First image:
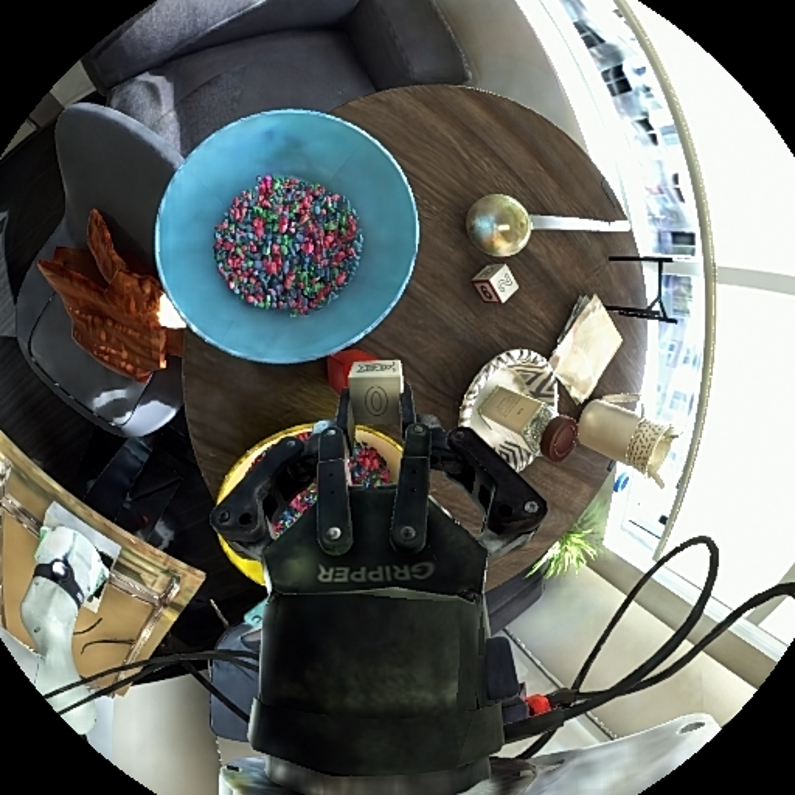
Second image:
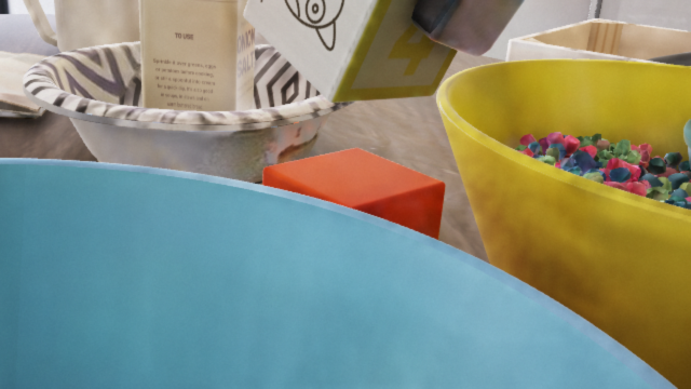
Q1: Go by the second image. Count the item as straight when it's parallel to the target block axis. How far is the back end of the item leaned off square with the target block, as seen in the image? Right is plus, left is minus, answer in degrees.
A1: 18.8°
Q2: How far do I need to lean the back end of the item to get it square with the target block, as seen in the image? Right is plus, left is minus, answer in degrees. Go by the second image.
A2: -18.8°
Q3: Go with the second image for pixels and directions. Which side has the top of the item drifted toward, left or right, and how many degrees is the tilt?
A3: Right, 18.8°
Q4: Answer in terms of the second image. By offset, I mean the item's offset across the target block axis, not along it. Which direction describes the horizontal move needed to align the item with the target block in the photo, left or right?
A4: Right
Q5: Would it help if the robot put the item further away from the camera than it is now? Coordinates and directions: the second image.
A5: Yes
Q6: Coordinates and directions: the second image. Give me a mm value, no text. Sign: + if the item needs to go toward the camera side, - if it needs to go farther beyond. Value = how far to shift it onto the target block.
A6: -3
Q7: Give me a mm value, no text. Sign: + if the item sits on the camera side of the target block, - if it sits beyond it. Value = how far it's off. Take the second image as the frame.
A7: 3
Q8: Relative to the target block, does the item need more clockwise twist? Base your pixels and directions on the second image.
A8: Yes.
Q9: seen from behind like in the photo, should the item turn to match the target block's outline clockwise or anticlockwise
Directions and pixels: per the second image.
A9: clockwise
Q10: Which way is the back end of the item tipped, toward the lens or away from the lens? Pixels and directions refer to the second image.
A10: Toward the lens
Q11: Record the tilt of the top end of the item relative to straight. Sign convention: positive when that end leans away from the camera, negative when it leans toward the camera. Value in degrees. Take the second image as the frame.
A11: -12.8°
